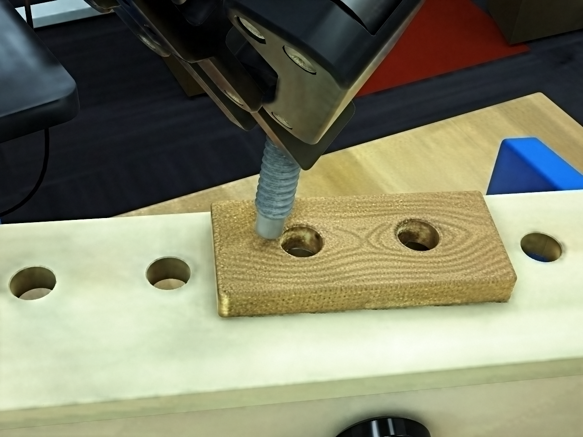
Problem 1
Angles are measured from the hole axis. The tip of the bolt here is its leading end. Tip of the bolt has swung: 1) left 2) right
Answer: 1
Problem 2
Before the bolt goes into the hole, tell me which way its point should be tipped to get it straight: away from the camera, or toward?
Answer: Away
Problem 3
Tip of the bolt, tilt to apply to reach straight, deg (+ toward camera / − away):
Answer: -9°
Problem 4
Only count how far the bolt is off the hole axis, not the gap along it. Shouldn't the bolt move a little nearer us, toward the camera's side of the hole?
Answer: No
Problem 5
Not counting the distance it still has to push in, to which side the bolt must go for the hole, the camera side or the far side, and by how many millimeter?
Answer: To the far side, 2.0 mm.
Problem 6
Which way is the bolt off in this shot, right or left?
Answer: It's off to the left.
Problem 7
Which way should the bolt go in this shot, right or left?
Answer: It should go right.
